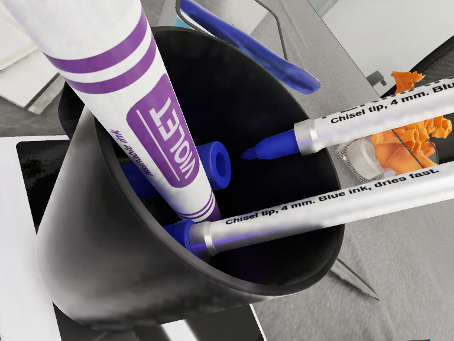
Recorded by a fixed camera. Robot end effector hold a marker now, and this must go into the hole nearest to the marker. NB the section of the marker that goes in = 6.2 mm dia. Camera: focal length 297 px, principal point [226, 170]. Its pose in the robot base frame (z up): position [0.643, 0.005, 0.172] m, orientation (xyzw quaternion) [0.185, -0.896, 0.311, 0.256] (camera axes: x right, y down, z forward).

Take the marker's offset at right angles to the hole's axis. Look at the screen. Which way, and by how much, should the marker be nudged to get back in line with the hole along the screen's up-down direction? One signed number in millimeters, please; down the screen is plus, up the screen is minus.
+2 mm
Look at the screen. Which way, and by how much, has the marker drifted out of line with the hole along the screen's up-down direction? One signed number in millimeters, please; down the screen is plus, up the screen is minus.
-2 mm
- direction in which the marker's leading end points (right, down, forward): [-0.89, 0.24, 0.39]
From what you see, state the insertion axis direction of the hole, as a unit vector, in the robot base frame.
[0.51, 0.00, -0.86]
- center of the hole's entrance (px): [221, 164]
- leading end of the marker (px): [241, 156]
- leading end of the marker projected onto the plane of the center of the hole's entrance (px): [222, 160]
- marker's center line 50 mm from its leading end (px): [380, 116]
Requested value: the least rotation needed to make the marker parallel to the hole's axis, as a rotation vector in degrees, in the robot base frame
[-4, -3, -2]
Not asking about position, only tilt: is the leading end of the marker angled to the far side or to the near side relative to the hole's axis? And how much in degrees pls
near side, 1°
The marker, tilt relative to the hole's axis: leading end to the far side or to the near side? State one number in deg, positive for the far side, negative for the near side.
-1
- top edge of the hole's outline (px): [219, 152]
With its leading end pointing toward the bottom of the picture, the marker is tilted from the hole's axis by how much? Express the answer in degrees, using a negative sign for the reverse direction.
6
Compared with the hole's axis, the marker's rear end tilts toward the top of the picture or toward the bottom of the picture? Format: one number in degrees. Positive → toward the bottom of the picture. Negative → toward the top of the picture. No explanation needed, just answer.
-6
